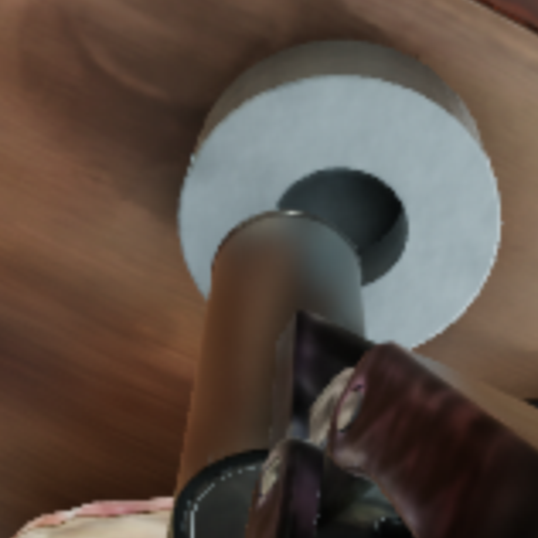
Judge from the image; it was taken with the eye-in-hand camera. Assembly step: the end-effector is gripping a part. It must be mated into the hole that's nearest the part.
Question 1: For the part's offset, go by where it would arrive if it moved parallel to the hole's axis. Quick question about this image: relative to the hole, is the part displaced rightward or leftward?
It's displaced leftward.

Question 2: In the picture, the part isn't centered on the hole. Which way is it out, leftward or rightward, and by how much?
Leftward, 11.6 mm

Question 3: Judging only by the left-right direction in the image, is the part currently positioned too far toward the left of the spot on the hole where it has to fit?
Yes

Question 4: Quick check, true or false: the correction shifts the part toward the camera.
False

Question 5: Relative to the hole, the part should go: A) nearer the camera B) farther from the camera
B
